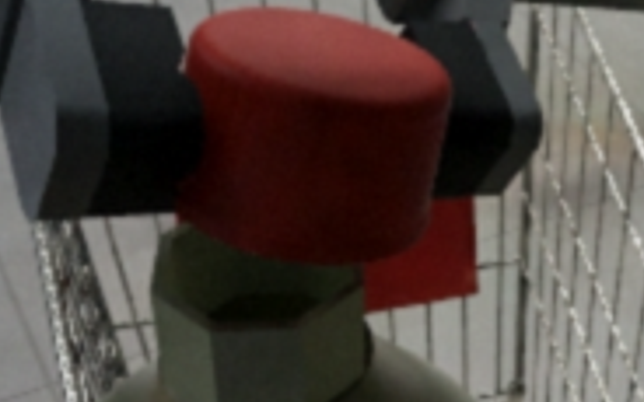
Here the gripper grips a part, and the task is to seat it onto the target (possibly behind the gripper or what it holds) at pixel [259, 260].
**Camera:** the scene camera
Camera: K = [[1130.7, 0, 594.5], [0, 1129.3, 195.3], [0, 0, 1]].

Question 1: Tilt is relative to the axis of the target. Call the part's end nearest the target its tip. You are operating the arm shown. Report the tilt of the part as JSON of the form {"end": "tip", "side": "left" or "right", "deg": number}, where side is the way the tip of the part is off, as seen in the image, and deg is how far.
{"end": "tip", "side": "left", "deg": 12}
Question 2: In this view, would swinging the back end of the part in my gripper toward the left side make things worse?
No
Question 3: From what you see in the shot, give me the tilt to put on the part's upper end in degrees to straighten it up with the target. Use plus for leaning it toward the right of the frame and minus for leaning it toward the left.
-12°
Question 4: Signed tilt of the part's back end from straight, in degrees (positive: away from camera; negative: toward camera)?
+10°
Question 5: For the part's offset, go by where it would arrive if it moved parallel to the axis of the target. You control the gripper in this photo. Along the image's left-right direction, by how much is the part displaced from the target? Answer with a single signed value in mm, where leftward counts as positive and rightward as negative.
-4.9 mm
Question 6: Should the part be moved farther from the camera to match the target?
No
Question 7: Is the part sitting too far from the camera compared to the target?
Yes
